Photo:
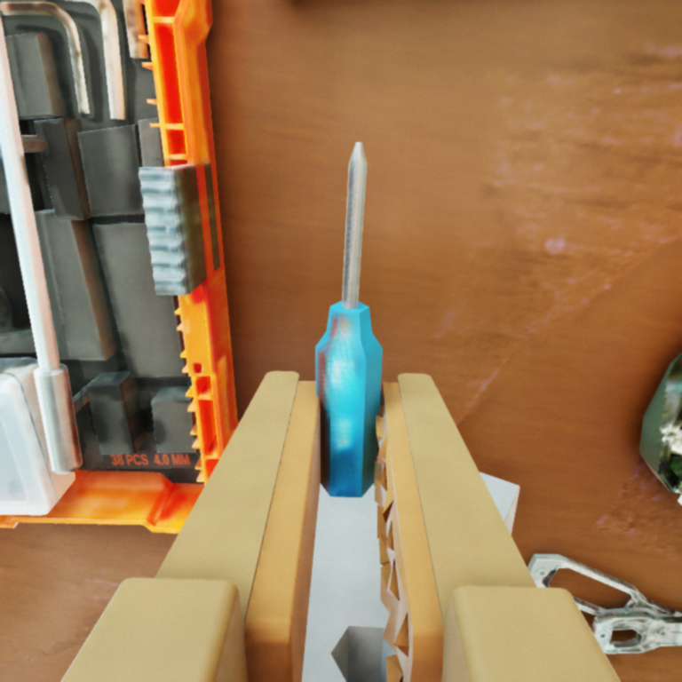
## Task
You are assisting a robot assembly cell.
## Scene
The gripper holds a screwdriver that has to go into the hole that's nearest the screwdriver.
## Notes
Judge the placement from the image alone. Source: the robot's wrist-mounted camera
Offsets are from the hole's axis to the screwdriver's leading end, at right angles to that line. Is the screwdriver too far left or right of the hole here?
left
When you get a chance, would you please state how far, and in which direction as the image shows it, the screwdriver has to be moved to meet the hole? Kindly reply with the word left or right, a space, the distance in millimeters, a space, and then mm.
right 3.8 mm
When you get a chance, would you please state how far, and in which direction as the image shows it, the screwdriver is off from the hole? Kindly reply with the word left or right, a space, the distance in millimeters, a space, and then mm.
left 3.8 mm
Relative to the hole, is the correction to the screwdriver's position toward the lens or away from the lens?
Away from the lens
